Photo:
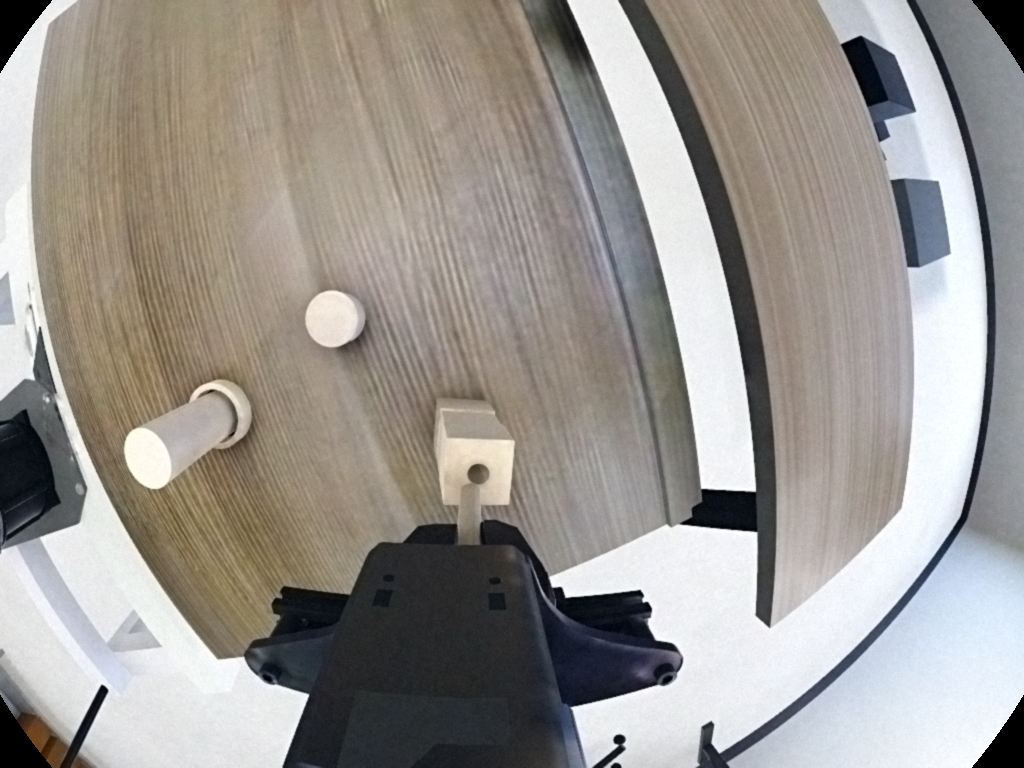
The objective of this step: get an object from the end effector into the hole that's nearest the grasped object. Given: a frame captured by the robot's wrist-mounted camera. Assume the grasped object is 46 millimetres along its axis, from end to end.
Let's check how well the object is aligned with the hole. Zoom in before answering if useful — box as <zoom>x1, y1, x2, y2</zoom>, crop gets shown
<zoom>420, 440, 530, 550</zoom>
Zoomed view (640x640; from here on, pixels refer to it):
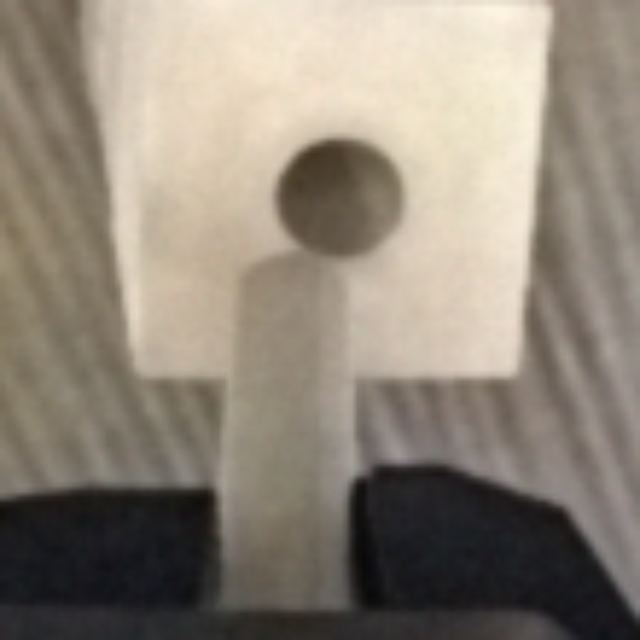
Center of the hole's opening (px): [339, 200]
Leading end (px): [292, 301]
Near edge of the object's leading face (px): [273, 251]
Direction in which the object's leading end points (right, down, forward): [-0.08, -0.26, 0.96]
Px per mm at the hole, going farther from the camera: 12.6
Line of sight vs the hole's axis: 24°
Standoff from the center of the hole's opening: 2.8 mm
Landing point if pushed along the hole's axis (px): [287, 285]
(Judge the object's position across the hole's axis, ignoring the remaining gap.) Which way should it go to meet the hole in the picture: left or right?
Right
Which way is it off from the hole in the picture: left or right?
Left
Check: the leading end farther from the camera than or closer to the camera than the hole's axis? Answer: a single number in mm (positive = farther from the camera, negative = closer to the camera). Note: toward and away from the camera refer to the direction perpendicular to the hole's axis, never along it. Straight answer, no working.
5.1
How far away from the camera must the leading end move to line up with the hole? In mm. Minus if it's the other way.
-5.1
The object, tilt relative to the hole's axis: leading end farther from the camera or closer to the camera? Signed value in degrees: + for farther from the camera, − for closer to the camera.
-2
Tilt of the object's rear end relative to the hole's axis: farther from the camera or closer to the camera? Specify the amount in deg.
2° farther
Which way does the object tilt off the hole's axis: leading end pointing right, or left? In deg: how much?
9° right
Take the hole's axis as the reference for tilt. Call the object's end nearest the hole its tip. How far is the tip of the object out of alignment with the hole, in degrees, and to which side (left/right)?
9 degrees, right
